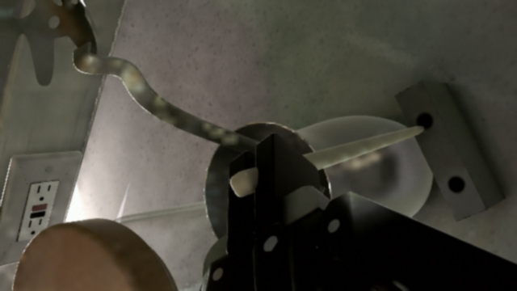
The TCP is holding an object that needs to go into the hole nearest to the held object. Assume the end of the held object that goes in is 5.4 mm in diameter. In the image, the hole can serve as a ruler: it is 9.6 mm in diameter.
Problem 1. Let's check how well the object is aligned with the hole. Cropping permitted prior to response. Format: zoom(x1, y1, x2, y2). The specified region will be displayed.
zoom(370, 80, 470, 180)
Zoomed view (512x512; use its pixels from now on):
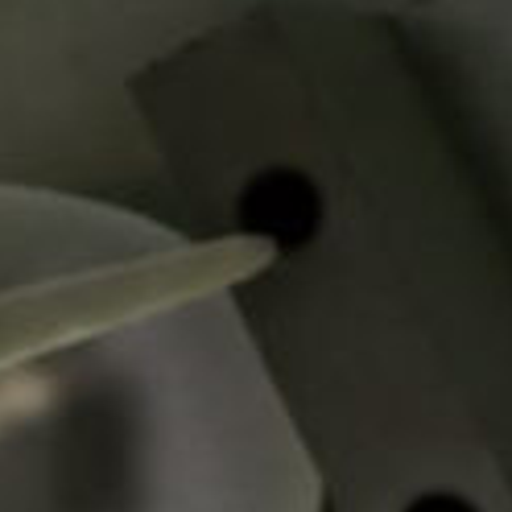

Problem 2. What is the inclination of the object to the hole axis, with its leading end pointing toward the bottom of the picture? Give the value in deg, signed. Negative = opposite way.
-3

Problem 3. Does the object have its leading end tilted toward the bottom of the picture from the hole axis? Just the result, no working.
no

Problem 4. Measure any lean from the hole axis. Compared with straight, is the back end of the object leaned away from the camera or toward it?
Toward the camera

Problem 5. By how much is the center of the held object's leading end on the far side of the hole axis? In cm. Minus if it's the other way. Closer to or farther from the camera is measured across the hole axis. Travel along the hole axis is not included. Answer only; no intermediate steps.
0.10
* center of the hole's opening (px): (280, 209)
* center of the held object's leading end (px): (267, 248)
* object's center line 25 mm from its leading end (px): (221, 263)
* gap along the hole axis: 0.23 cm
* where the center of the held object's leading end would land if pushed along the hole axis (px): (274, 248)
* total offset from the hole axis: 0.48 cm
